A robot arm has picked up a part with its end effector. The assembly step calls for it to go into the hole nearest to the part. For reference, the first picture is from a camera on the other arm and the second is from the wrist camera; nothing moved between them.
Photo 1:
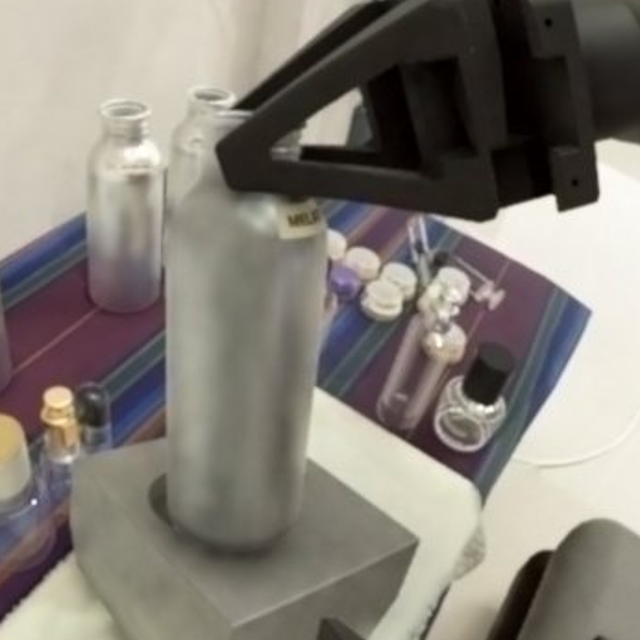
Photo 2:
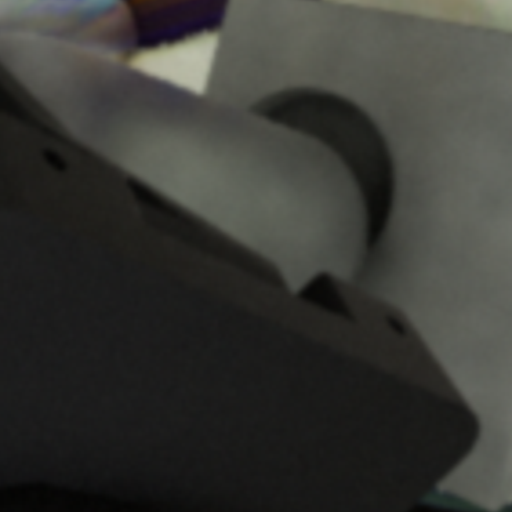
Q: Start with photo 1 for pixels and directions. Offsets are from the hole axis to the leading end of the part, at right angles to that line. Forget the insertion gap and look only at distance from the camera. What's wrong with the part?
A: Too close to the camera.
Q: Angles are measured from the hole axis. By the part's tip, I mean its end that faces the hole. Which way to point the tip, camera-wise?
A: Toward the camera.
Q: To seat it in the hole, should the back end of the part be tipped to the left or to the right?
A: right
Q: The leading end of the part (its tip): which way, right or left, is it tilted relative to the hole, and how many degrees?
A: Right, 6°
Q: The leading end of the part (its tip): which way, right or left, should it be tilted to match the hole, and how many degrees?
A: Left, 6°
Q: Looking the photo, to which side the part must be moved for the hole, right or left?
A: Left
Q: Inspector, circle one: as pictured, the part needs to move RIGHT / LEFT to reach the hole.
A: Left
